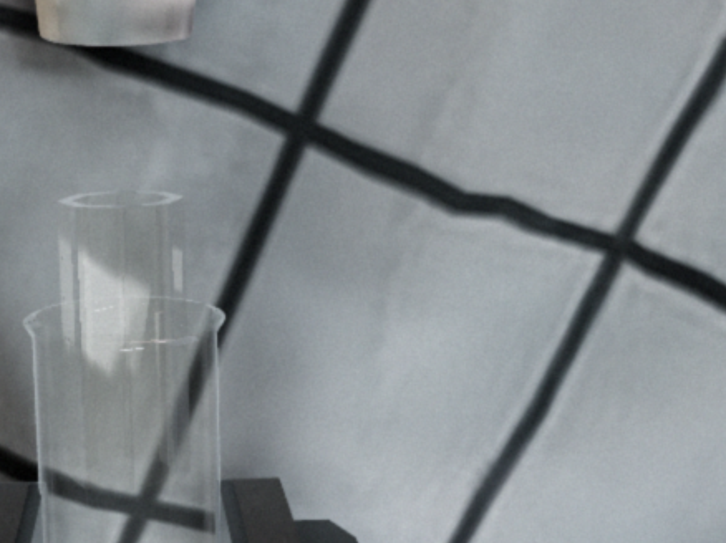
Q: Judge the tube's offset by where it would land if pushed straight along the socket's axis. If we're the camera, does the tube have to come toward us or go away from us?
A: toward us
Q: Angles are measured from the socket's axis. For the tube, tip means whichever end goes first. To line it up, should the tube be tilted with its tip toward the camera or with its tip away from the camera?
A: Tilt it 6° with its tip toward the camera.
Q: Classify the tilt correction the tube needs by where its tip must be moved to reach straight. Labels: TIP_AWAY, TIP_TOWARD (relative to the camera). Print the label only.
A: TIP_TOWARD
